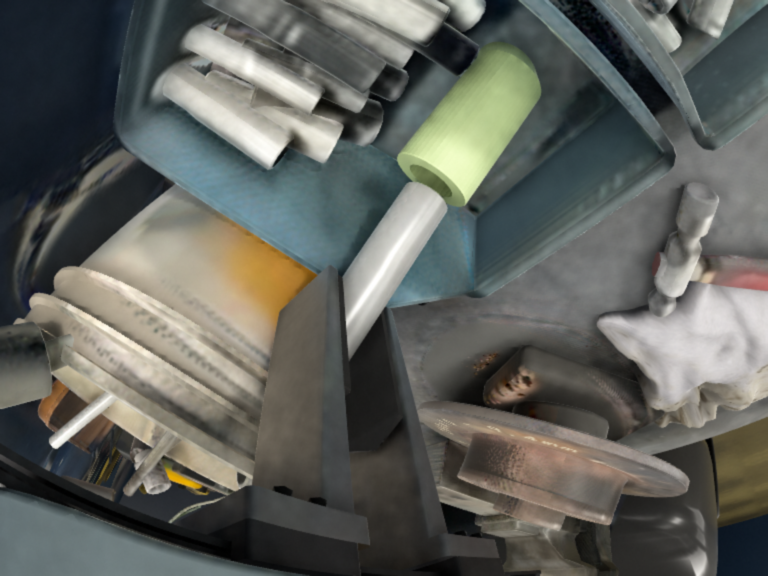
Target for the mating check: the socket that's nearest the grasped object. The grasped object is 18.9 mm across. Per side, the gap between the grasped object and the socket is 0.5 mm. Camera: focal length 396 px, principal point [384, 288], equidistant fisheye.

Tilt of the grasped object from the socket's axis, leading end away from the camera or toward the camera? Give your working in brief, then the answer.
If it were straight, the grasped object would be seen about 74° from end-on
It's seen about 68° from end-on
Its tail end leans 74 - 68 = 6° toward the camera, so its leading end points away from the camera
So: Away
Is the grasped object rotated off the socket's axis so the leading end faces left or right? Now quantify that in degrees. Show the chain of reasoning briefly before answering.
Leading end at [427, 196]
50 mm back along its center line: [355, 303]
If it were straight, that would be at [351, 300]
The difference has a component of 4.9 px right
At about 2.69 px/mm, that's 4.9 / 2.69 = 1.8 mm
Its tail end leans asin(1.8 / 50) = 2° that way, so its leading end points left
So: Left, 2°
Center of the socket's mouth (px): [430, 181]
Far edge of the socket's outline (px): [426, 187]
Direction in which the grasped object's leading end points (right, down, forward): [0.54, -0.83, 0.13]
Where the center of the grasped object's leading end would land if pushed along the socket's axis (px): [435, 185]
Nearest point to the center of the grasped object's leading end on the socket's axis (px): [423, 191]
